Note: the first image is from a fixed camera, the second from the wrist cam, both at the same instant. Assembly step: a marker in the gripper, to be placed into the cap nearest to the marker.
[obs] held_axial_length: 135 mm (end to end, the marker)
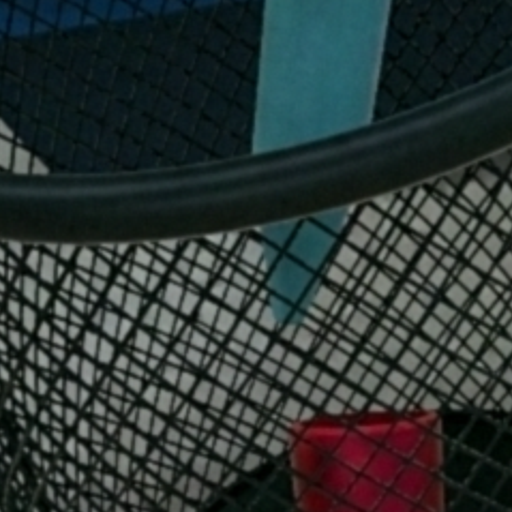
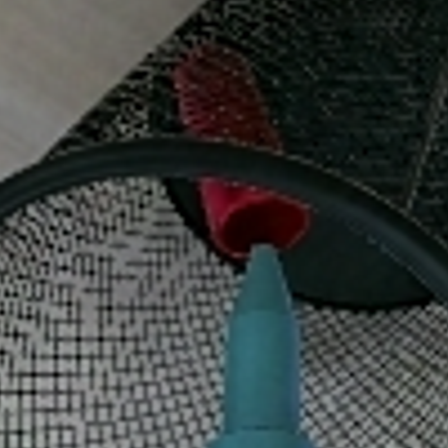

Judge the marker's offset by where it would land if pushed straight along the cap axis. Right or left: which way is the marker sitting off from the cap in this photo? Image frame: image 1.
left

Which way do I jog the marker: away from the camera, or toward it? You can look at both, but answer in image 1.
away

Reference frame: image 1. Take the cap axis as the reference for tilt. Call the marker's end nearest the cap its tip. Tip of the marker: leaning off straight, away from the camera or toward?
Away

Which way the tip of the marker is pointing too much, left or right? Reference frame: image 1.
It points too much to the left.
